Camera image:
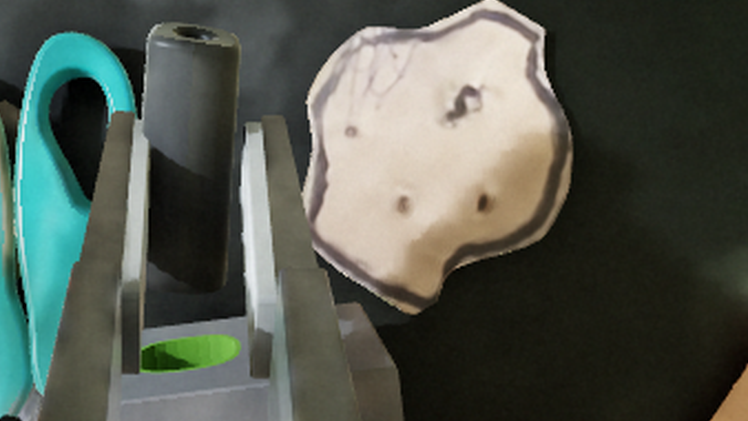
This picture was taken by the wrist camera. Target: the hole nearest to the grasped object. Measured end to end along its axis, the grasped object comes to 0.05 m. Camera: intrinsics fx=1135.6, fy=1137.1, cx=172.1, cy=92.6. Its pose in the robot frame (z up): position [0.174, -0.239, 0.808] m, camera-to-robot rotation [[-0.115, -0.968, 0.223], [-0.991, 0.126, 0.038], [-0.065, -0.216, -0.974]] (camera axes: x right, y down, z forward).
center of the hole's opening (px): x=186, y=353
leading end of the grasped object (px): x=178, y=274
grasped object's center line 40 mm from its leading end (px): x=193, y=80
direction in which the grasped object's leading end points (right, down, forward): [-0.07, 0.94, 0.33]
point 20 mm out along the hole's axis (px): x=173, y=256
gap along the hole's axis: 17.8 mm
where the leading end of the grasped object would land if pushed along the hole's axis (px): x=190, y=362
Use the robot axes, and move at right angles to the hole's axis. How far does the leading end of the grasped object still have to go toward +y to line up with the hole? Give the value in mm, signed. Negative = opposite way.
0.9
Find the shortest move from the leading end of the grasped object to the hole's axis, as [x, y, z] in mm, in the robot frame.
[1.8, 0.9, -5.3]
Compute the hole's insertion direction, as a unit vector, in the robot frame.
[-0.95, 0.00, -0.32]
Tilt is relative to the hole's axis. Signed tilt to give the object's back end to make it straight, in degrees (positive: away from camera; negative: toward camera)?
+14°
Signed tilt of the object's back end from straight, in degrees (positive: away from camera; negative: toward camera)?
-14°
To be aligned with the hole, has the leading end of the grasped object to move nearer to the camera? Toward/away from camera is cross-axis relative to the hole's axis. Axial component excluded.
no
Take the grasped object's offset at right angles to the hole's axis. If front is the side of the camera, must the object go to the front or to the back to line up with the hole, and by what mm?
To the back, 5.7 mm.
